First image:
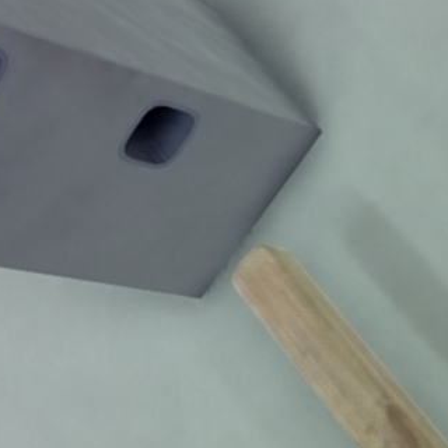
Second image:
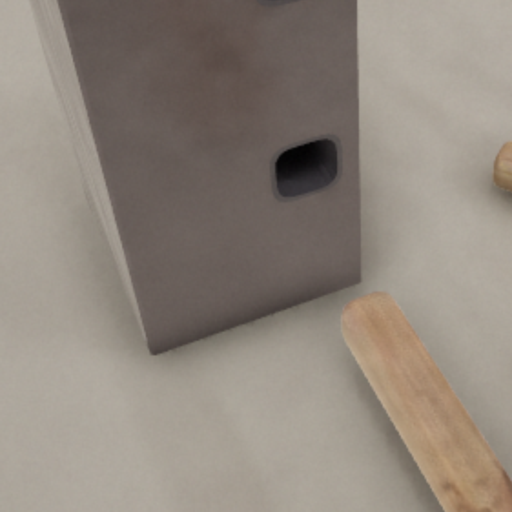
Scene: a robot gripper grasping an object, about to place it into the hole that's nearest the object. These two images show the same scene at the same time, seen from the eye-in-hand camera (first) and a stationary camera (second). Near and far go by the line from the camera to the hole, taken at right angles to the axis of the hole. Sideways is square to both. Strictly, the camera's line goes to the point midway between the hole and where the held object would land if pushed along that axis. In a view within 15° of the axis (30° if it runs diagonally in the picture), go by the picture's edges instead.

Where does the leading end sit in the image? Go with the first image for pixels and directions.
(255, 261)
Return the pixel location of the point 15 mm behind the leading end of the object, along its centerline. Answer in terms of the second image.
(415, 395)
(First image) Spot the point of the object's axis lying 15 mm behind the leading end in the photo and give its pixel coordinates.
(317, 338)
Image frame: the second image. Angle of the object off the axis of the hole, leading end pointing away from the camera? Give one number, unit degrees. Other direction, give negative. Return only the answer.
-0.9
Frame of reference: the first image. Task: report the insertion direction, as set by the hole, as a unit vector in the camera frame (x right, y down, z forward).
[-0.52, -0.65, 0.56]
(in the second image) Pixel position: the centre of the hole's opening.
(307, 168)
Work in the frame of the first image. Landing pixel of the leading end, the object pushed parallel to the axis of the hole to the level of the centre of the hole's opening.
(173, 154)
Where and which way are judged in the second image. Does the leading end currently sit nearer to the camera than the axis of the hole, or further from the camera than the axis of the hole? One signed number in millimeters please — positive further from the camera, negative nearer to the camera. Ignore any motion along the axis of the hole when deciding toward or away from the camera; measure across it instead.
3
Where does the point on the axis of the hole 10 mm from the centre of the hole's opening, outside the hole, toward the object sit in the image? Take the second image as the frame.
(335, 214)
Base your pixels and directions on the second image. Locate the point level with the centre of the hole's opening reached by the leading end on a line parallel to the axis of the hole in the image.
(294, 194)
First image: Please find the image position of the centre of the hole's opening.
(159, 135)
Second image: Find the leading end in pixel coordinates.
(362, 308)
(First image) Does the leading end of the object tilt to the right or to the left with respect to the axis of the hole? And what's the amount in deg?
Left, 1.0°
